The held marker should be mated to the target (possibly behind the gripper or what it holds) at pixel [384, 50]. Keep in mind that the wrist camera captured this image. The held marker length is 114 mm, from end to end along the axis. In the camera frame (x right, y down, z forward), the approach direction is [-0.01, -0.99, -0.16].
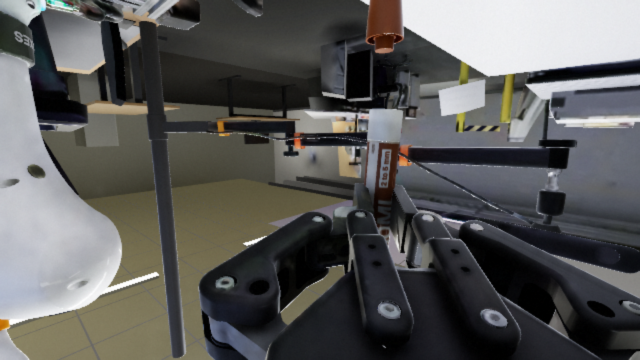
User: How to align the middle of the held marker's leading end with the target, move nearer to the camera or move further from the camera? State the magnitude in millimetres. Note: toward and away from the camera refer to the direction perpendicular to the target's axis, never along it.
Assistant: Nearer, 7 mm
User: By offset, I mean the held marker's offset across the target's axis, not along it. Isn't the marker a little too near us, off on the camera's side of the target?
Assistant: No
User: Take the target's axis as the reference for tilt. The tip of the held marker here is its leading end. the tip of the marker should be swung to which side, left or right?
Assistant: left
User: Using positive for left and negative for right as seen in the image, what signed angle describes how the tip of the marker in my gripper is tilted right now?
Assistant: -4°
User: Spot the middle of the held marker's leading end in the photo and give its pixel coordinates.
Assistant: (386, 109)
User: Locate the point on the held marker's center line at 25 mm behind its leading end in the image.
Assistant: (381, 155)
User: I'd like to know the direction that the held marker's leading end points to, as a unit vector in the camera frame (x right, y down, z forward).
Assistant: [0.05, -0.98, -0.19]
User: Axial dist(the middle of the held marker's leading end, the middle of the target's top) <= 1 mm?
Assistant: No
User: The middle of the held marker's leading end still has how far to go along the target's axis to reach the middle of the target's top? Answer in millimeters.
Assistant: 28 mm
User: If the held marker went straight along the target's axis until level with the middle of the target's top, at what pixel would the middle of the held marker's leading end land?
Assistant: (387, 54)
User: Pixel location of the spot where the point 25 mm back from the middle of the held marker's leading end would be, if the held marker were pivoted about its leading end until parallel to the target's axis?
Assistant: (384, 156)
